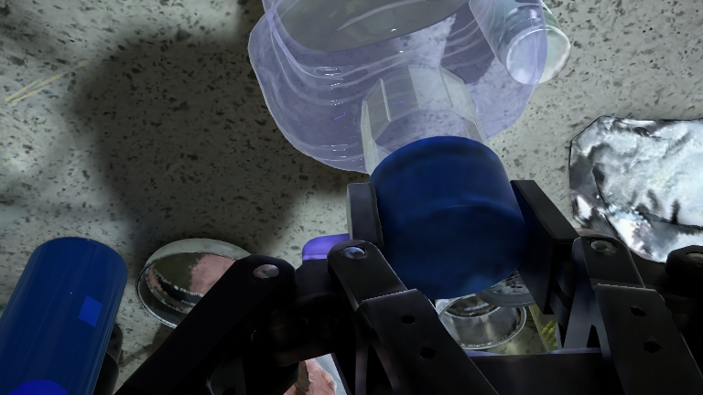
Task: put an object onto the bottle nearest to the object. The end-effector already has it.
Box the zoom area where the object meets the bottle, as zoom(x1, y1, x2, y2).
zoom(330, 0, 610, 280)
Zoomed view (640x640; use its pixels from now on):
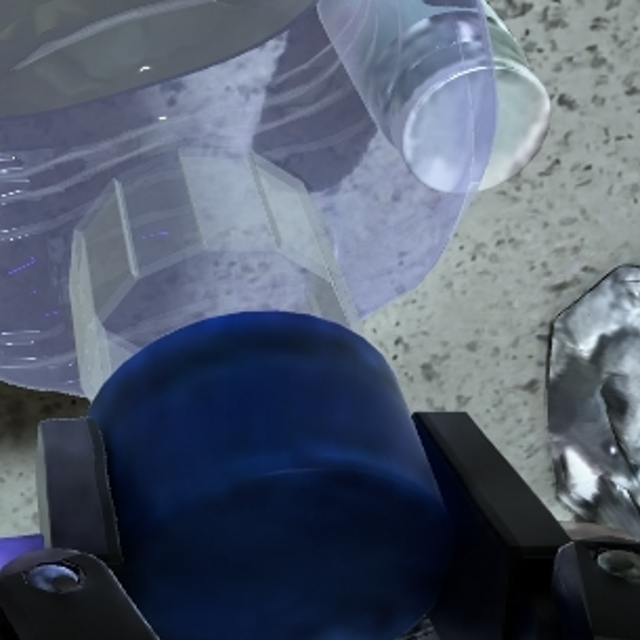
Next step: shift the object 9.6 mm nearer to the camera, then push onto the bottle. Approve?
Not yet. Tilt the object's tail end 6 degrees nearer to the camera, pivoting on its leading end. Then make that move, and guide it straight on.
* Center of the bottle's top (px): (220, 359)
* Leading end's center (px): (238, 427)
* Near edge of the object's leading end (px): (208, 312)
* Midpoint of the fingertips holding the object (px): (246, 478)
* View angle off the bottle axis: 39 degrees
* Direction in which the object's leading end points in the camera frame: [-0.08, -0.73, 0.68]
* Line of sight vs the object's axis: 48 degrees
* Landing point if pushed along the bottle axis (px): (234, 414)
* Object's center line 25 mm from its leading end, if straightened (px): (273, 565)
